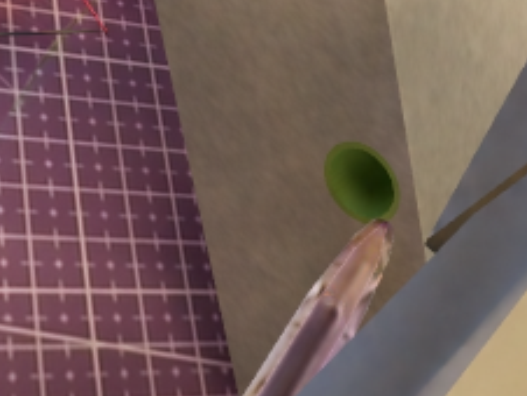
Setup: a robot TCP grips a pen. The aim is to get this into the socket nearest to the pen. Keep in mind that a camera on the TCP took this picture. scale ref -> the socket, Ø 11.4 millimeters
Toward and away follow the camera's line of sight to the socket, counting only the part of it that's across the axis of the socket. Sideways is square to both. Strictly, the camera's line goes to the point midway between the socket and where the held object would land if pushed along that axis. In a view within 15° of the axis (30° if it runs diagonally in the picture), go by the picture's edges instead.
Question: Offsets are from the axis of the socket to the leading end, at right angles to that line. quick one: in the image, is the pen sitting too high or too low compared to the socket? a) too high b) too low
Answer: b
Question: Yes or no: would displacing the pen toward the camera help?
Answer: No
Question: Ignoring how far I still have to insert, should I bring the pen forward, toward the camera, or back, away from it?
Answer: I should bring it back.
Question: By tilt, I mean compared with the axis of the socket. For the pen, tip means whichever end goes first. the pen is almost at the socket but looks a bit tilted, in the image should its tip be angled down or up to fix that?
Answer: its tip should be angled down.
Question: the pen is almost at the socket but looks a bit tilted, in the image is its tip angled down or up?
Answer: its tip is angled up.
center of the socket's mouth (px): (361, 183)
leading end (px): (386, 222)
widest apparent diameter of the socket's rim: 77 px
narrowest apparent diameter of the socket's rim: 55 px
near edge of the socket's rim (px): (383, 165)
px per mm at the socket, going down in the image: 6.8
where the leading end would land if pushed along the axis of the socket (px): (398, 212)
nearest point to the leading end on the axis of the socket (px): (349, 192)
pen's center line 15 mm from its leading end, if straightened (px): (327, 272)
